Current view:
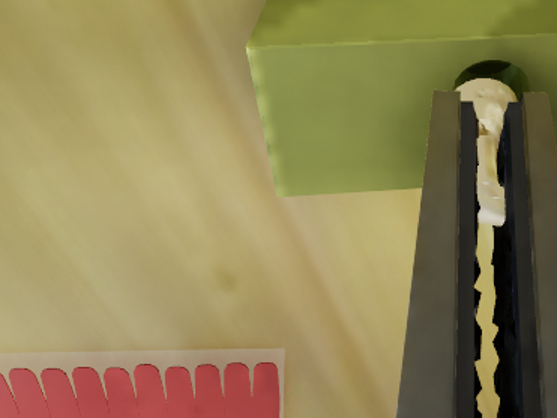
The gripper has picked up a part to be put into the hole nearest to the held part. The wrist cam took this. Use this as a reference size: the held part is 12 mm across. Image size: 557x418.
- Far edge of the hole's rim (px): (495, 123)
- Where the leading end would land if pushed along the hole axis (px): (481, 92)
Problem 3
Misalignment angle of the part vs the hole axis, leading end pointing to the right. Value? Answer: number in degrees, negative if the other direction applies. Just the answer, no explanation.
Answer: 2
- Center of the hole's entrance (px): (491, 92)
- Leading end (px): (483, 107)
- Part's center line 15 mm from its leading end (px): (486, 169)
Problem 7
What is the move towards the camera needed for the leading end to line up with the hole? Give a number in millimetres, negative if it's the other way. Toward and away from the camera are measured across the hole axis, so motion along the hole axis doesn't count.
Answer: -0.4
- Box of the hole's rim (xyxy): [451, 59, 530, 123]
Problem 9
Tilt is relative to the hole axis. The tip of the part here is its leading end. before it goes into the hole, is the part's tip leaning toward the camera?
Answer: no
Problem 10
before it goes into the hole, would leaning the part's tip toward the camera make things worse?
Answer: no
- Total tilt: 2°
